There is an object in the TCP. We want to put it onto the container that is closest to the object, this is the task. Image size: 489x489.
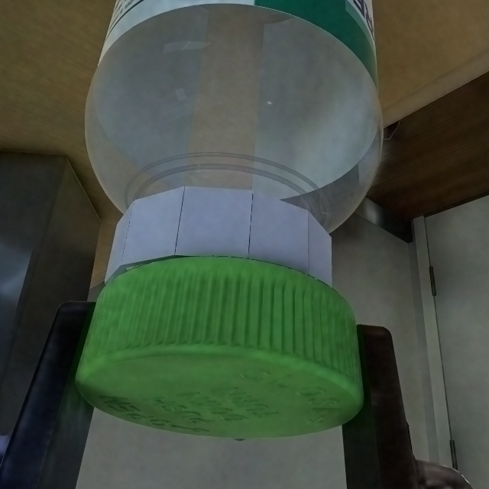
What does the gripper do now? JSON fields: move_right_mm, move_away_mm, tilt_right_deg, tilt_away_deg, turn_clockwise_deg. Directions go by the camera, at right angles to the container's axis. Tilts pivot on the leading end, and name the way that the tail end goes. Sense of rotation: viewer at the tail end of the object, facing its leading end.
{"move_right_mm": -2.3, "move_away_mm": -0.7, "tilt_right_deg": 0, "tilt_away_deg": 10, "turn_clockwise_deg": 0}
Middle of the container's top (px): (218, 300)
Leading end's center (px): (226, 325)
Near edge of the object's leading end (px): (234, 255)
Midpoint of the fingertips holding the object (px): (228, 312)
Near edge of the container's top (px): (221, 256)
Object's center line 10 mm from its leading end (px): (222, 367)
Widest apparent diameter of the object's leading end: 259 px
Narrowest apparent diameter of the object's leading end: 114 px
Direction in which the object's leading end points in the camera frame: [0.05, -0.81, 0.58]
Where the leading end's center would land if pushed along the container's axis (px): (228, 302)
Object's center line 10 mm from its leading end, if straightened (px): (222, 369)
